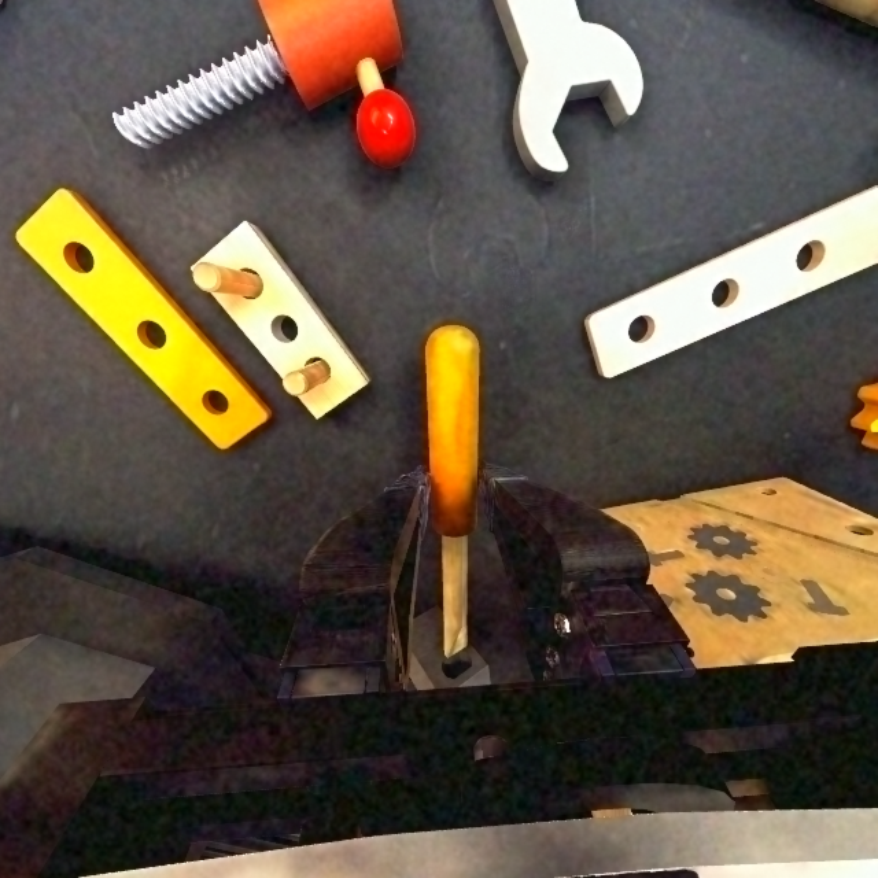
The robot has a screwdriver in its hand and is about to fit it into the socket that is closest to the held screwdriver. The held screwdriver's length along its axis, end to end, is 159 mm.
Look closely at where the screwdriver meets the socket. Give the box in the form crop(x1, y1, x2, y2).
crop(390, 570, 530, 710)
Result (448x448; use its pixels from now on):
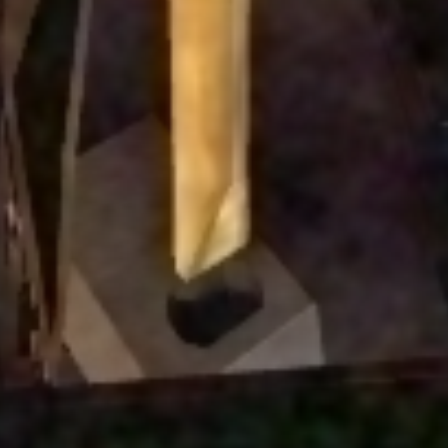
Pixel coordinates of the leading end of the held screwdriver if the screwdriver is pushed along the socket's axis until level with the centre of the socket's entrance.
(212, 260)
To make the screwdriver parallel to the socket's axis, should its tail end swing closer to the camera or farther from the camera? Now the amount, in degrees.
1.4° farther
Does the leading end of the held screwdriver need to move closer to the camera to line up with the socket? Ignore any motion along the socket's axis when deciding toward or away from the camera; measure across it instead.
yes
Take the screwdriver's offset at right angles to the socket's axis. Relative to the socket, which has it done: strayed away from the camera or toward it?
away
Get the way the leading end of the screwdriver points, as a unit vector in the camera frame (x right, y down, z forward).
[0.02, 0.94, 0.35]
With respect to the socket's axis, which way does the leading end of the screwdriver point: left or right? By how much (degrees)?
5.8° left
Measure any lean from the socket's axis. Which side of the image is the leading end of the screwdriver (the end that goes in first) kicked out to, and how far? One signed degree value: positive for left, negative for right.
5.8°
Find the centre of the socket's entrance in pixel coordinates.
(214, 300)
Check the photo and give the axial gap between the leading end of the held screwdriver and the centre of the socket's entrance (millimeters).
1
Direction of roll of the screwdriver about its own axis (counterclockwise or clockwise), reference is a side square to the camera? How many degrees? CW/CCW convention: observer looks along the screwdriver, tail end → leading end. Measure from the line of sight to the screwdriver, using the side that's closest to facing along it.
35.4° counterclockwise
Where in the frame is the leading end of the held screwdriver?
(211, 256)
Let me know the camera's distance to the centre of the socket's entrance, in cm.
20.5 cm
